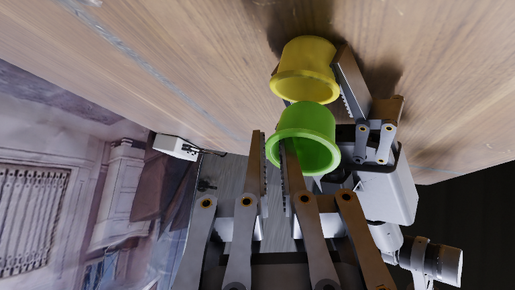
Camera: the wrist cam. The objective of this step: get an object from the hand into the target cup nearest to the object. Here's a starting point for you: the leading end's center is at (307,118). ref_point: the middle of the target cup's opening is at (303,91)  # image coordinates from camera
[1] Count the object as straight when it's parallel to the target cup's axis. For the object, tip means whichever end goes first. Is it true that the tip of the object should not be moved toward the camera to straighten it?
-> No
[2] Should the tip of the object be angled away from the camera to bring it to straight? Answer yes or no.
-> no
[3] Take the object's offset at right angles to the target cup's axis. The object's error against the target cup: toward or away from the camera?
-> Toward
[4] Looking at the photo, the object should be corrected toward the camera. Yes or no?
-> No
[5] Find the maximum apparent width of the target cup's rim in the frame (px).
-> 58 px
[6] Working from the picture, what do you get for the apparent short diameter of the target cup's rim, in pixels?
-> 24 px
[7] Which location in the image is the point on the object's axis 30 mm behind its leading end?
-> (302,151)
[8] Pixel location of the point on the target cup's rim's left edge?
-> (274,87)
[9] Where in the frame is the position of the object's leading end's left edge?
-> (283,114)
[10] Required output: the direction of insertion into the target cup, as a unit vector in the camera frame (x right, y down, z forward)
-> [0.20, -0.96, 0.19]
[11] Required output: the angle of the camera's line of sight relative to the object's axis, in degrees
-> 48°
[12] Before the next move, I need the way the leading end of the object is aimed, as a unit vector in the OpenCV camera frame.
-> [0.24, -0.79, 0.57]
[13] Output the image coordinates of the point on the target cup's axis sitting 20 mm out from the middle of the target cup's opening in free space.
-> (298,115)
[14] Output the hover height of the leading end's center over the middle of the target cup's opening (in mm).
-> 23.5 mm
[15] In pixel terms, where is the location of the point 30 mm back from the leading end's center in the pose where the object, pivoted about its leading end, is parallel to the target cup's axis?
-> (300,158)
